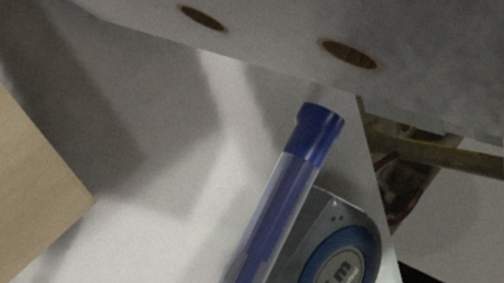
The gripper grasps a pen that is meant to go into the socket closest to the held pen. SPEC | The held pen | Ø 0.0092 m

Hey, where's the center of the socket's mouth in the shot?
x=349, y=55

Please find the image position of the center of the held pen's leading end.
x=323, y=113

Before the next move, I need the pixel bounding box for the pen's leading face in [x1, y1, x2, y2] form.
[302, 101, 345, 123]

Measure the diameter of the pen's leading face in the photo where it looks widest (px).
47

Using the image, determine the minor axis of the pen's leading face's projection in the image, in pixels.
11

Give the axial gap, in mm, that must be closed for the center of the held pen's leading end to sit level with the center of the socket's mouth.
10.4 mm

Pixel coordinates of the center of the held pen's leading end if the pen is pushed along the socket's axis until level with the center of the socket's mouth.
x=348, y=62

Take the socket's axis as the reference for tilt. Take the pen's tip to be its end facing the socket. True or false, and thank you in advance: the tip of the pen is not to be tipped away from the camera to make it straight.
True

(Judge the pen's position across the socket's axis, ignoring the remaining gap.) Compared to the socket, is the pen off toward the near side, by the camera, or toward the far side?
Toward the far side, 4.7 mm.
